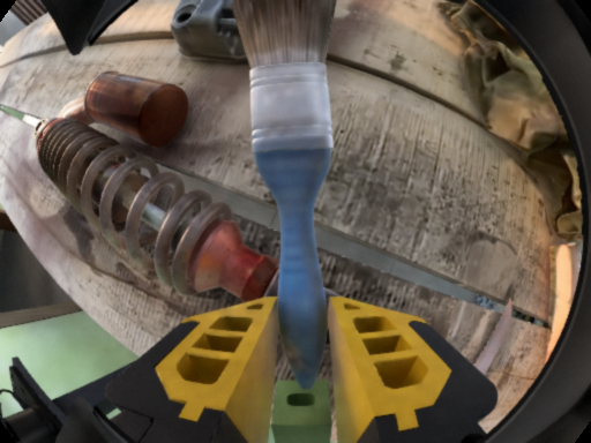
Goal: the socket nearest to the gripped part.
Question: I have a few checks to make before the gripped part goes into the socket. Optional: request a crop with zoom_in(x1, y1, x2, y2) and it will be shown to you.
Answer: zoom_in(250, 320, 370, 440)
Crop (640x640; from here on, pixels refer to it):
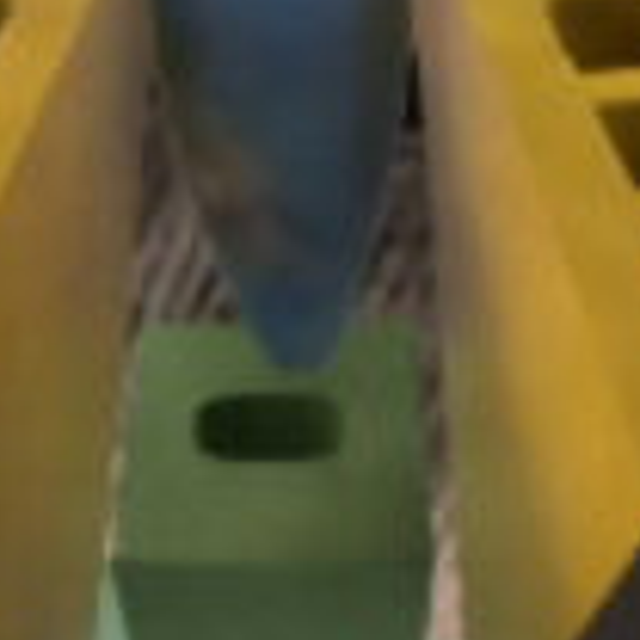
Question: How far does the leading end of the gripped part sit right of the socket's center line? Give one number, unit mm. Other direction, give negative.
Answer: 3
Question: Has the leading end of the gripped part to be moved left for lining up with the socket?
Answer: Yes
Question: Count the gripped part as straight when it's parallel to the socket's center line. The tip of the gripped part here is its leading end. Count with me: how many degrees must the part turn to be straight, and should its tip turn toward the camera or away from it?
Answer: 4 degrees, away from the camera.
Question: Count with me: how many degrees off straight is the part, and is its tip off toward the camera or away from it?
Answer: 4 degrees, toward the camera.
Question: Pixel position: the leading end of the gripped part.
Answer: (299, 367)
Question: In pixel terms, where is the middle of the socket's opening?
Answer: (269, 427)
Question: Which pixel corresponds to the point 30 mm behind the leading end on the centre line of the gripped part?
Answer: (284, 106)
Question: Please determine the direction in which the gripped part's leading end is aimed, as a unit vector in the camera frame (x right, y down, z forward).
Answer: [0.06, 0.99, 0.13]
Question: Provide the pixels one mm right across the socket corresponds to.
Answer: 11.1
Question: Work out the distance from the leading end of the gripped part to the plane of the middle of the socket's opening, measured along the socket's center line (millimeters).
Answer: 7 mm
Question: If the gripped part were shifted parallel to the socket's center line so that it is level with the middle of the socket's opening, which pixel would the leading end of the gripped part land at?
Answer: (300, 415)
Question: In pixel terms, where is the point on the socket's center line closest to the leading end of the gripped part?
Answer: (267, 379)
